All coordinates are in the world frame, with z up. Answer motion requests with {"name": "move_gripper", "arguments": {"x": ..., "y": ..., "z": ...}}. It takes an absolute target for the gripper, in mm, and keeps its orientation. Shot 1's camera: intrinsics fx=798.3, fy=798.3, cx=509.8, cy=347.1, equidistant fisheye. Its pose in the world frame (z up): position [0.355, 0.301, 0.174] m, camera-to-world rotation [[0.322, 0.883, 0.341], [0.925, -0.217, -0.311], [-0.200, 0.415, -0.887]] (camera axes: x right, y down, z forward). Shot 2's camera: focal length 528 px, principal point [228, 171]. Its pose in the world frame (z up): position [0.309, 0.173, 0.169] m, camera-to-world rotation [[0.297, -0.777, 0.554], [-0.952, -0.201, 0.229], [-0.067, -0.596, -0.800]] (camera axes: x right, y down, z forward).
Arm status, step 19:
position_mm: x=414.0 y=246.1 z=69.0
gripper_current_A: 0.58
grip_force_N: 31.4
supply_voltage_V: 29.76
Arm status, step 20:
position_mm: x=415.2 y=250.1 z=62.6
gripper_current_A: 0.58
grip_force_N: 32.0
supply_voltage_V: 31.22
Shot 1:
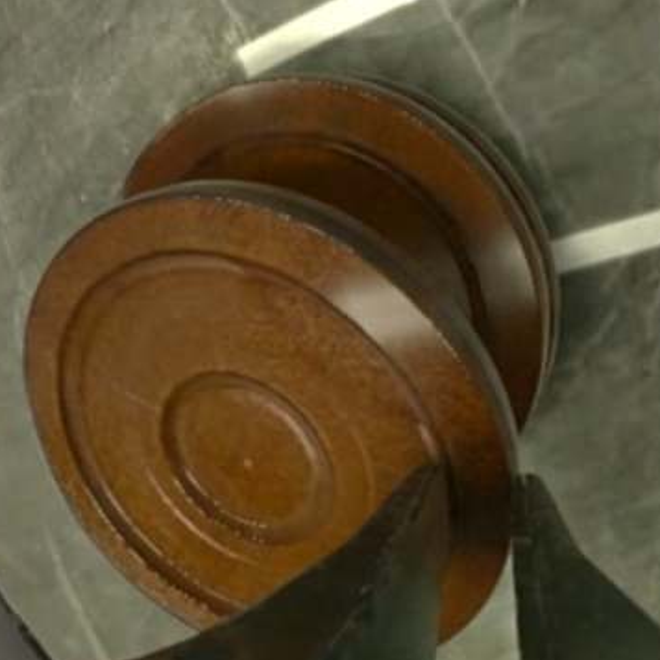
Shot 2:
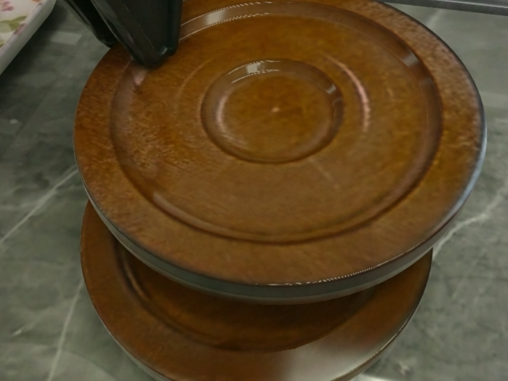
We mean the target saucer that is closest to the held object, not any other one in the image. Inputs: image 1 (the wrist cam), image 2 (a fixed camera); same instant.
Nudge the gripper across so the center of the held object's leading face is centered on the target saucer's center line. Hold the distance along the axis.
{"name": "move_gripper", "arguments": {"x": 400.9, "y": 253.4, "z": 62.6}}

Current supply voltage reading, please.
31.22 V

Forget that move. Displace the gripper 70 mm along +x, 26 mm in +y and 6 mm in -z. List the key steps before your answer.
Now at x=415.2 y=250.1 z=62.6
Move by x=70.0 y=26.0 z=-6.0
x: 415.2 + 70.0 = 485.2
y: 250.1 + 26.0 = 276.1
z: 62.6 - 6.0 = 56.6
Answer: {"name": "move_gripper", "arguments": {"x": 485.2, "y": 276.1, "z": 56.6}}

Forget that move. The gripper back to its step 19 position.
{"name": "move_gripper", "arguments": {"x": 414.0, "y": 246.1, "z": 69.0}}
